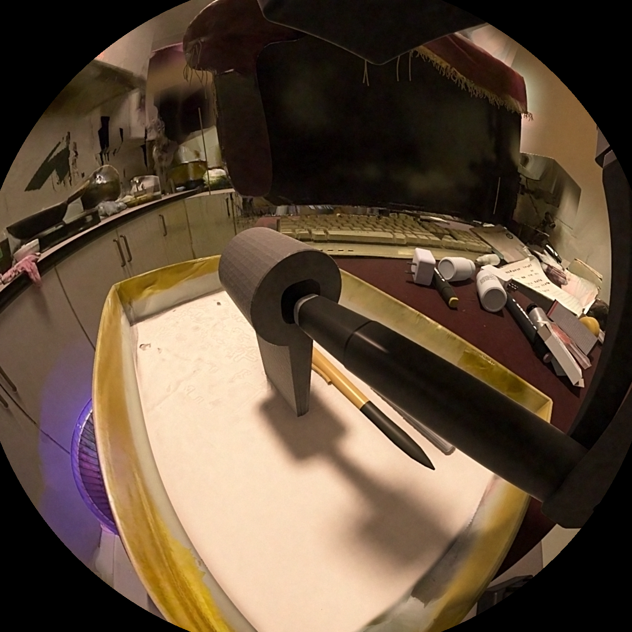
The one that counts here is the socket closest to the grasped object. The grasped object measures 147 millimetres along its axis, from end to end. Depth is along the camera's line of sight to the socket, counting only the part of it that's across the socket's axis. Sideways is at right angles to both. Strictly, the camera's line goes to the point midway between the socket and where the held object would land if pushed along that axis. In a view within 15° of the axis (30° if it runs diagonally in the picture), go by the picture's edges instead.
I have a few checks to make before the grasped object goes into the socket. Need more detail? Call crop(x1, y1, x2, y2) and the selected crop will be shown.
crop(270, 200, 480, 410)
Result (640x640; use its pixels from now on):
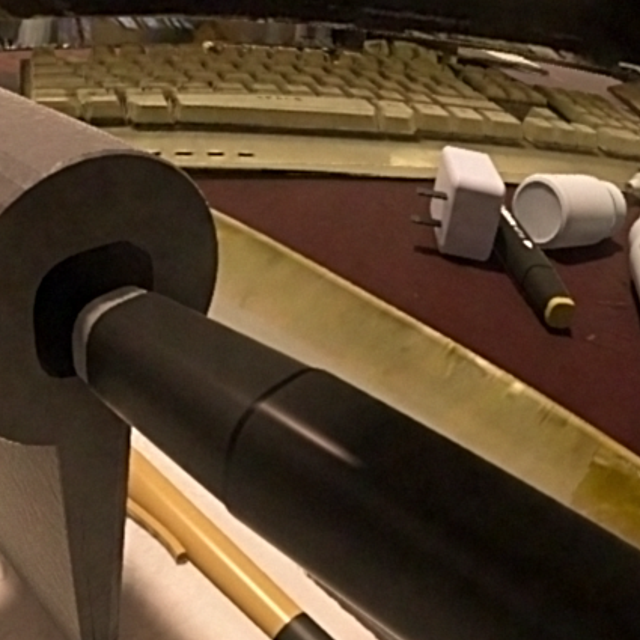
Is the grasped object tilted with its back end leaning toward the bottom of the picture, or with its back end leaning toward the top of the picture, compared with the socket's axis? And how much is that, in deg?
Up, 5°
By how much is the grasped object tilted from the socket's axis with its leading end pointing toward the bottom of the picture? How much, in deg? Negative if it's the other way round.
5
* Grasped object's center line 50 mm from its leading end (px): (496, 581)
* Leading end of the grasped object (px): (107, 331)
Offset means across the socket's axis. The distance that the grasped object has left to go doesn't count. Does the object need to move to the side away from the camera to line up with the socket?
No
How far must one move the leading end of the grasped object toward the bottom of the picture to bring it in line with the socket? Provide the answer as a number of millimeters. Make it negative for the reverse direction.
-1.0
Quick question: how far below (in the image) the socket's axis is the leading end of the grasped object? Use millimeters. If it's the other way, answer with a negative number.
1.0
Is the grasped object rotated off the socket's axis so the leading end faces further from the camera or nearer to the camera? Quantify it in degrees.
Nearer, 3°
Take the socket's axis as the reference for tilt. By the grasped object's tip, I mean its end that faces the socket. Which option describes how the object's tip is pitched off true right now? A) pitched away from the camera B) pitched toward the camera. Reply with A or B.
B
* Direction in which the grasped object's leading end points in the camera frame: [-0.66, -0.43, 0.61]
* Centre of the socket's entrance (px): (96, 310)
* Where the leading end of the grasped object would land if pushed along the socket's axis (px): (96, 322)
